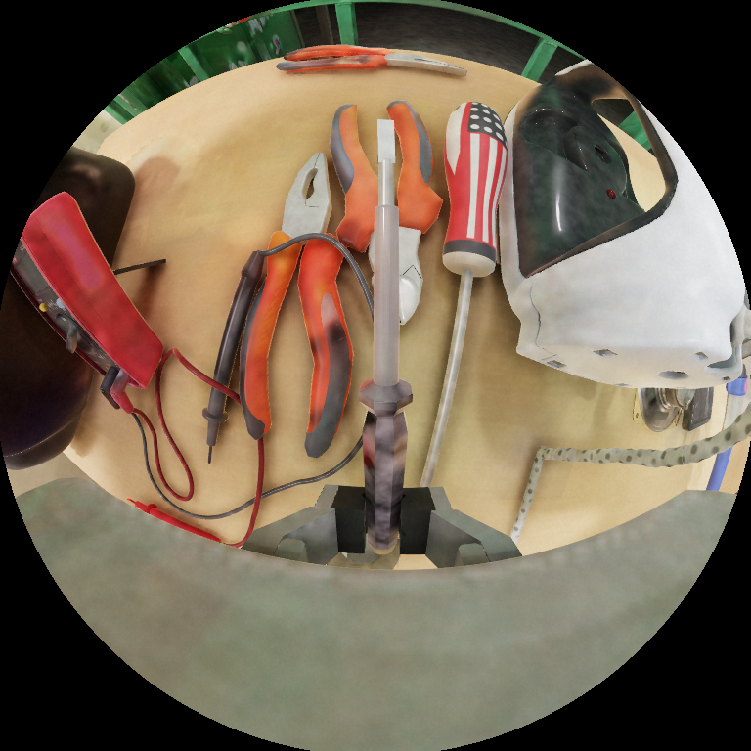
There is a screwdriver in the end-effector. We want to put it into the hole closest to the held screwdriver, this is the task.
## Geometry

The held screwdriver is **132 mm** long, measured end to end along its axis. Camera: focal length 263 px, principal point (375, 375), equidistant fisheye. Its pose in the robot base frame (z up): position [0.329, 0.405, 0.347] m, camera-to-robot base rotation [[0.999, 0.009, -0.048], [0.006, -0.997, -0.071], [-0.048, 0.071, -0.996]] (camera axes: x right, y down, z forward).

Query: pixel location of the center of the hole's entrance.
(361, 547)
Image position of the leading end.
(382, 545)
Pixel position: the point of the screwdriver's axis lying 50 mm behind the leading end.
(384, 461)
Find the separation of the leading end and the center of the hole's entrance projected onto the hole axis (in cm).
0.46 cm
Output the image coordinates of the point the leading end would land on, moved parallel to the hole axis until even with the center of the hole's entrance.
(382, 549)
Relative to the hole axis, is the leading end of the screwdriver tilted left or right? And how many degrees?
Left, 1°
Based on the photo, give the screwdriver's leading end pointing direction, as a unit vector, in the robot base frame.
[-0.01, -0.93, -0.36]
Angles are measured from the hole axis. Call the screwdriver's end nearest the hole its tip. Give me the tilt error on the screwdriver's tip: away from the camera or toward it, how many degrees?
Toward the camera, 3°
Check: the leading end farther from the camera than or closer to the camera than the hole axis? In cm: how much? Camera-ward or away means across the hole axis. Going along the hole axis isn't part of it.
Closer, 0.14 cm
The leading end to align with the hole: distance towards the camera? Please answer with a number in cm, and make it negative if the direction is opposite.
-0.14
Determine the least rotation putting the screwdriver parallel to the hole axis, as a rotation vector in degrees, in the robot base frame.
[3, 0, 0]
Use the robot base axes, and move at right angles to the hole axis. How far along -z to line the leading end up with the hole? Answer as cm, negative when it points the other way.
0.04
